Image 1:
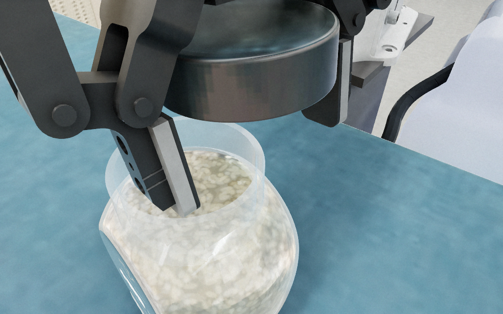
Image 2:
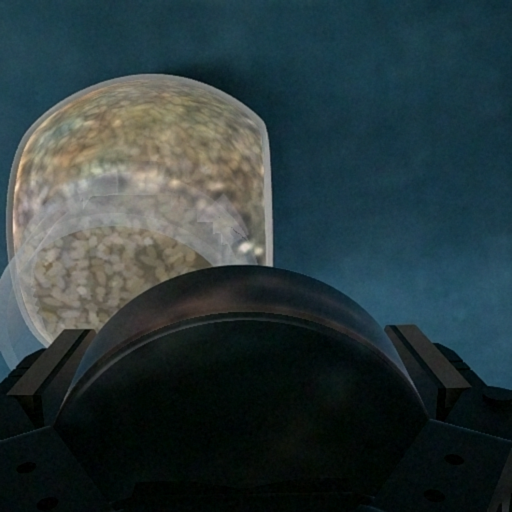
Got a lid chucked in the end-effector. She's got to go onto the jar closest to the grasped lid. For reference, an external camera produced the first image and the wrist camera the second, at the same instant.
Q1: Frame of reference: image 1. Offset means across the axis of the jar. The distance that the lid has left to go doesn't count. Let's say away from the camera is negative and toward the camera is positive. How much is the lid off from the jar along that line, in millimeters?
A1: -12.8 mm
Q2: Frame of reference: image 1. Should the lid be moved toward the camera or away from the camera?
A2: toward the camera
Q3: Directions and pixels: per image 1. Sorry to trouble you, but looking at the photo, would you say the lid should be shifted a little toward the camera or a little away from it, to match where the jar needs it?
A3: toward
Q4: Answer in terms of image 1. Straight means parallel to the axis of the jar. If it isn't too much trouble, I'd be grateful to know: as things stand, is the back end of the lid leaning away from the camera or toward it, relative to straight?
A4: Away
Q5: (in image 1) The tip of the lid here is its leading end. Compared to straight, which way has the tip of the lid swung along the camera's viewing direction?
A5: Toward the camera
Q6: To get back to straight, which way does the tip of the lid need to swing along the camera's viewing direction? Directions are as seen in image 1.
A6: Away from the camera
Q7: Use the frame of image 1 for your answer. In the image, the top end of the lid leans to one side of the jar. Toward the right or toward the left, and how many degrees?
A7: Toward the left, 3°
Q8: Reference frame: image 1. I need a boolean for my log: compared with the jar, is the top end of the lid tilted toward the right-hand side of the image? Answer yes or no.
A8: no
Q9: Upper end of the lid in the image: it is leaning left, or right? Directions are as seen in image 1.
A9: left
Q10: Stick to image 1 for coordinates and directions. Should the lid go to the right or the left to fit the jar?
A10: It should go to the left.
